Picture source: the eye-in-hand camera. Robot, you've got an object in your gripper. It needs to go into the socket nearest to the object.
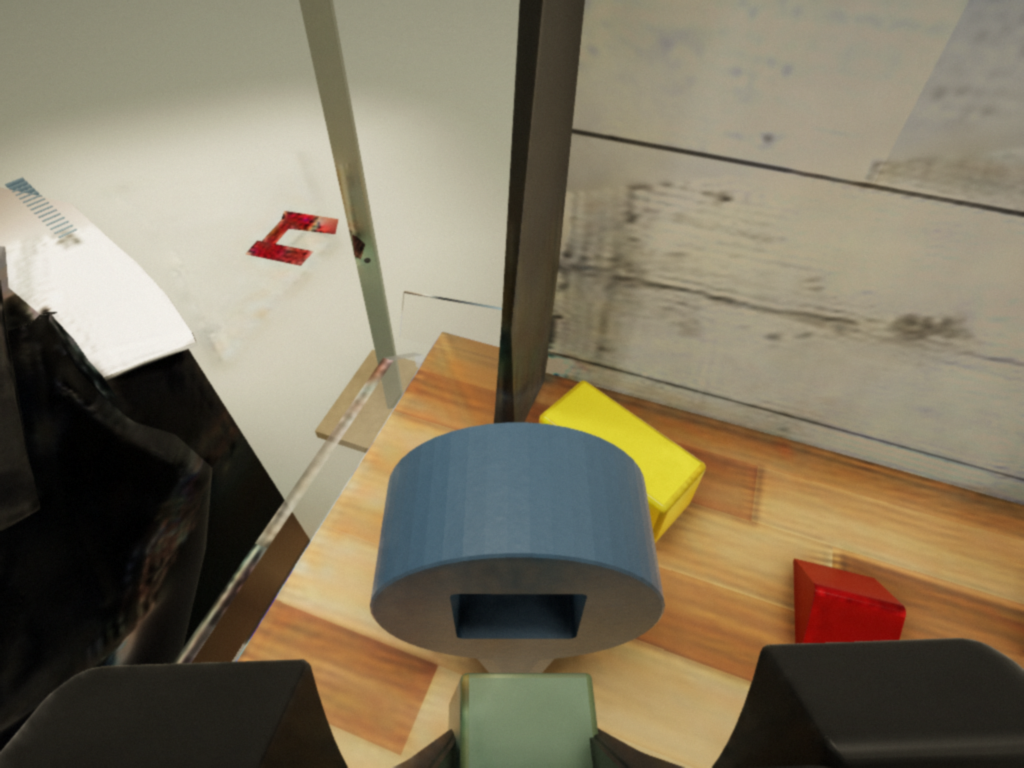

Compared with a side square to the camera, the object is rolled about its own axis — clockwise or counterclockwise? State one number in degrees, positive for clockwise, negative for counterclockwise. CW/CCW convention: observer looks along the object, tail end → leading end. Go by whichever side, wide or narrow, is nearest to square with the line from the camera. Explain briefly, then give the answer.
Across its leading end, its midline runs from (453, 687) to (576, 687)
Square to the camera, that would run from (453, 689) to (578, 684)
So it's rolled about 10° clockwise
=> 10
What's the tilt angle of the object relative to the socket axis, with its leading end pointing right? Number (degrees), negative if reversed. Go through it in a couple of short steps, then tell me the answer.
Leading end at (516, 687)
10 mm back along its center line: (518, 734)
If it were straight, that would be at (516, 734)
The difference has a component of 1.5 px right
At about 4.35 px/mm, that's 1.5 / 4.35 = 0.3 mm
Its tail end leans asin(0.3 / 10) = 2° that way, so its leading end points left
=> -2
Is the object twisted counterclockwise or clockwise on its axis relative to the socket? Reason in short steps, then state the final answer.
Across its leading end, its midline runs from (453, 687) to (576, 687)
Matched to the socket, that would run from (453, 689) to (578, 684)
So it's rolled about 9° clockwise
=> clockwise
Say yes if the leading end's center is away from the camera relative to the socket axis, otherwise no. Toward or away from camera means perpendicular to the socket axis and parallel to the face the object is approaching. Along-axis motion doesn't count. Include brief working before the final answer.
Leading end at (516, 687), socket at (517, 618)
Gap along the axis ≈ 17.0 mm
Pushed straight in, it lands at (516, 615)
Its miss has a component of 2.4 px toward the camera
Scale that way ≈ 1.36 px/mm
Offset = 2.4 / 1.36 = 1.8 mm
=> no
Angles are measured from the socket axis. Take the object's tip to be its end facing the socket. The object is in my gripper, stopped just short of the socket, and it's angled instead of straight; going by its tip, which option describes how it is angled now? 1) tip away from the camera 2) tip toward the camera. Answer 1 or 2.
2
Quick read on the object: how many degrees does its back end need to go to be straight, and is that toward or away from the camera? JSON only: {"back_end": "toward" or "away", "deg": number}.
{"back_end": "toward", "deg": 2}
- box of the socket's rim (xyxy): [448, 594, 587, 638]
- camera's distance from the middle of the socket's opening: 17.0 cm
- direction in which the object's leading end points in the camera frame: [-0.04, -0.78, 0.62]
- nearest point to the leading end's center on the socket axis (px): (517, 689)
